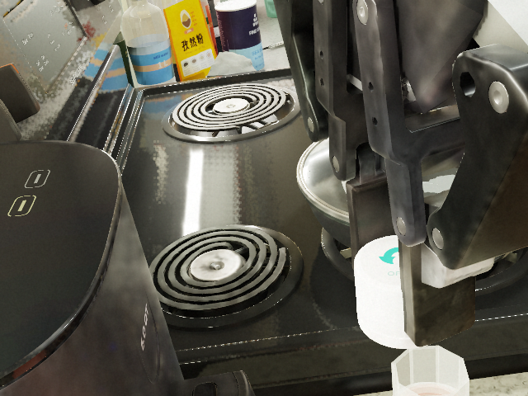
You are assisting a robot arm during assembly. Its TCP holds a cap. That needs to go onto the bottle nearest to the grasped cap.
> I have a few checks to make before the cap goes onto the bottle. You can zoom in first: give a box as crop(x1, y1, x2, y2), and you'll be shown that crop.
crop(290, 176, 510, 396)
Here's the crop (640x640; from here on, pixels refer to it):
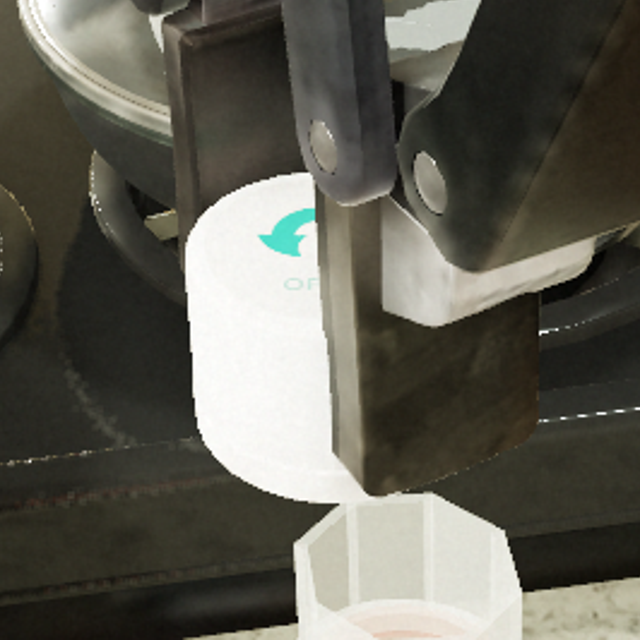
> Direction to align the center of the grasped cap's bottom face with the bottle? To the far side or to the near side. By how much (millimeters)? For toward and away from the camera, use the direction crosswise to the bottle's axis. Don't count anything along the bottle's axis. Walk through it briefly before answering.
Lower end at (330, 409), bottle at (405, 567)
Gap along the axis ≈ 14.4 mm
Pushed straight on, it lands at (334, 504)
Its miss has a component of 61.1 px to the far side
Scale that way ≈ 6.23 px/mm
Offset = 61.1 / 6.23 = 9.8 mm
So: near side, 9.8 mm
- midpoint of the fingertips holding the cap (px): (346, 357)
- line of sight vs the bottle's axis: 45 deg
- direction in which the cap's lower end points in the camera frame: [0.14, 0.86, 0.50]
